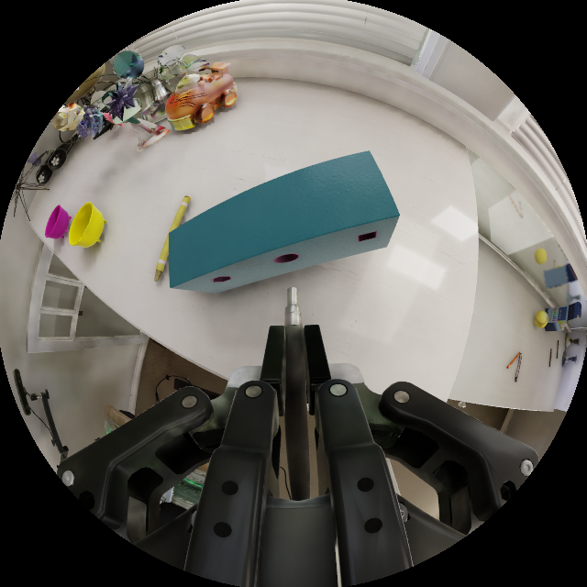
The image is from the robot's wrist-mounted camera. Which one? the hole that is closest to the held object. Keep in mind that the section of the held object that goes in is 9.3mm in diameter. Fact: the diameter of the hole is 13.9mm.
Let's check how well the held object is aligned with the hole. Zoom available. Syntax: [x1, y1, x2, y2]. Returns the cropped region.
[240, 240, 350, 350]
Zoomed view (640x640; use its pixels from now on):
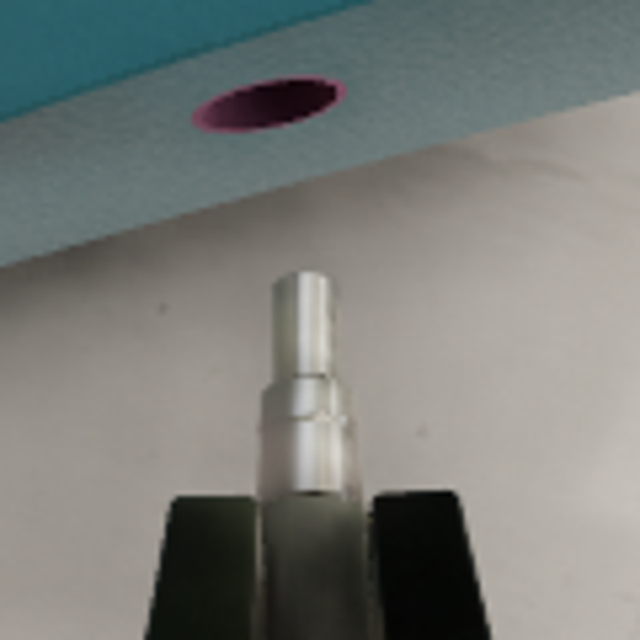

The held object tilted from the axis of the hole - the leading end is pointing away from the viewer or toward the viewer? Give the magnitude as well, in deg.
Away, 18.3°

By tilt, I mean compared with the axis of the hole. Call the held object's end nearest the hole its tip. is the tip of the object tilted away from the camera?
yes

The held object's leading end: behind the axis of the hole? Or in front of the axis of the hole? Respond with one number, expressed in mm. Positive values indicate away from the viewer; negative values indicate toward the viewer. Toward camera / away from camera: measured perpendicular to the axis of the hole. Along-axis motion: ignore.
0

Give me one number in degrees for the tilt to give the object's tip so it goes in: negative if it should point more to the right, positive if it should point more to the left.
+8.4°

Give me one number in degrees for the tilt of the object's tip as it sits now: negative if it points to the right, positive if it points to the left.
-8.4°

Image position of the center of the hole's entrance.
(269, 106)

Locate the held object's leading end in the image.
(305, 284)

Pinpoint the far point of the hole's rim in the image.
(273, 126)

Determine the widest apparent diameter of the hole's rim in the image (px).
140 px

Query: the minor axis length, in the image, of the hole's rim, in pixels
43 px

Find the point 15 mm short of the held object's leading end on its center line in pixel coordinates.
(310, 433)

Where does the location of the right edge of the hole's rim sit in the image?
(339, 92)

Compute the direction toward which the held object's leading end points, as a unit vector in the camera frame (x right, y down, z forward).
[-0.03, -0.90, 0.43]

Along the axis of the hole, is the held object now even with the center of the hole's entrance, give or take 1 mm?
No

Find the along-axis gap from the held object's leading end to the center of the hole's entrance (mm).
18 mm

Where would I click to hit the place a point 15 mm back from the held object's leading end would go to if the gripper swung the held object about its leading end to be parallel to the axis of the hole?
(336, 440)

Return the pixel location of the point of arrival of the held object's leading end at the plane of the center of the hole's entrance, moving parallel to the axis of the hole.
(269, 106)

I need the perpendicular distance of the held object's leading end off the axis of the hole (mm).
0 mm

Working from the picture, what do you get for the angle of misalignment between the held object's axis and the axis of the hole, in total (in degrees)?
20.1°
